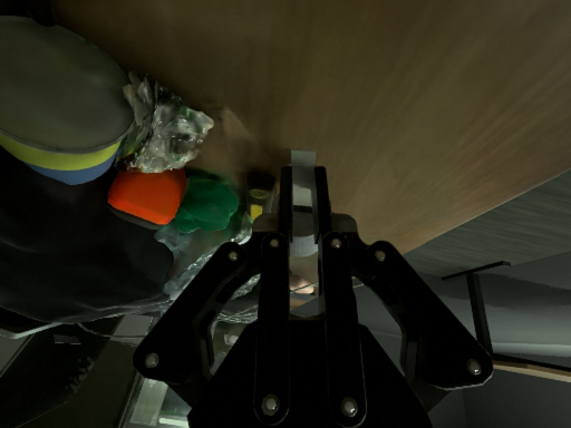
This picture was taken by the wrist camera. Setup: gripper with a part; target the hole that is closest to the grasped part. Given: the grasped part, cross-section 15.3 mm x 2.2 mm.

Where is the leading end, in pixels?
(300, 204)
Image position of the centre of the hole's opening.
(301, 209)
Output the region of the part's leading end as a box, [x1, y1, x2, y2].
[289, 202, 312, 206]
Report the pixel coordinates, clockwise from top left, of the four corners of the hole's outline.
(289, 205), (313, 208), (313, 213), (288, 210)
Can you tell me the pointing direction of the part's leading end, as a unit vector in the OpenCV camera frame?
[0.03, 0.44, 0.90]
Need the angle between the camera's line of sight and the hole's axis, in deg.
29
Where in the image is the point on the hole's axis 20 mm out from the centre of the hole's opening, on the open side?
(301, 194)
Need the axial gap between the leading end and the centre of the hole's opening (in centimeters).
0.37
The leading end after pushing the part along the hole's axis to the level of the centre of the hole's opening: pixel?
(300, 207)
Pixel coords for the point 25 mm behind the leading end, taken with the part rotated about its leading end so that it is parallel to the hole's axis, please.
(301, 183)
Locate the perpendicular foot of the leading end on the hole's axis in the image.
(301, 206)
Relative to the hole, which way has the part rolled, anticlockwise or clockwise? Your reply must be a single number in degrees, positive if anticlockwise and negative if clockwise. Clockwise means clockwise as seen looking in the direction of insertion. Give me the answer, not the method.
+3
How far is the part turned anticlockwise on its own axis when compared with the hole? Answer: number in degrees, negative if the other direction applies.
+3
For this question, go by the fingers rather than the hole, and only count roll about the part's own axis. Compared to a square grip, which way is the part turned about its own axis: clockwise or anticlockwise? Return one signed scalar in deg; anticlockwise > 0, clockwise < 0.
-4
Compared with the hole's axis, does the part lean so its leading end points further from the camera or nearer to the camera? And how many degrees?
2° further
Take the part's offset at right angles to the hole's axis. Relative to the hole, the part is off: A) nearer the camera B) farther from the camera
B
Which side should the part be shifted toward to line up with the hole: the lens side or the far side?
the lens side
